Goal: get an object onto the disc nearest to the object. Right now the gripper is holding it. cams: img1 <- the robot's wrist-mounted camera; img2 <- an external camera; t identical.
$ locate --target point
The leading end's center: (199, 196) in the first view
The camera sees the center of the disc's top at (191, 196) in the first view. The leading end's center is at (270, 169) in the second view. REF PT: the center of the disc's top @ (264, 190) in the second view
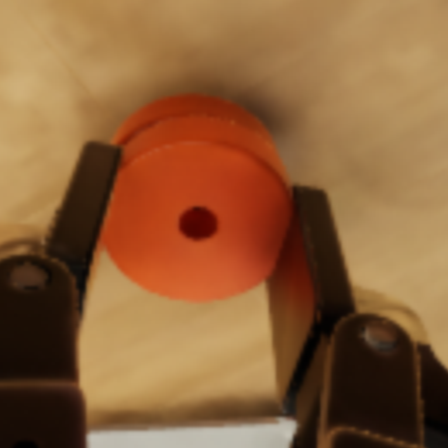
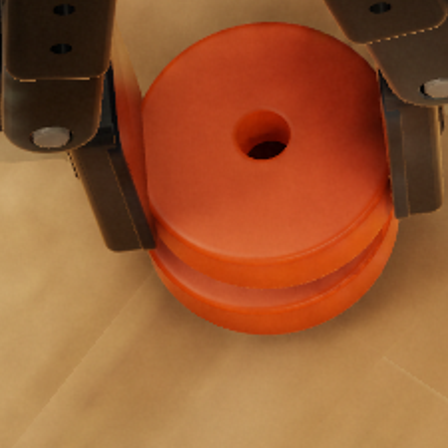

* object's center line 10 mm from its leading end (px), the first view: (197, 226)
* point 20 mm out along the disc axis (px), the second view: (248, 132)
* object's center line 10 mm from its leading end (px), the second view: (263, 139)
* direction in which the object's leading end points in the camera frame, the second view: [0.11, 0.40, 0.91]
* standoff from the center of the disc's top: 2.5 mm
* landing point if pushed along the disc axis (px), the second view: (272, 176)
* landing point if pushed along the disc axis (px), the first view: (200, 189)

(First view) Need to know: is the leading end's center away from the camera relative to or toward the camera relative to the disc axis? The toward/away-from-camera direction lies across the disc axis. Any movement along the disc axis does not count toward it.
toward

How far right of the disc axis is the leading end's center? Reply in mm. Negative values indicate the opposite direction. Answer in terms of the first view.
+1.6

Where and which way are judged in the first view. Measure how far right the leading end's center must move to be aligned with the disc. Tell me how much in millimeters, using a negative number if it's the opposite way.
-1.6
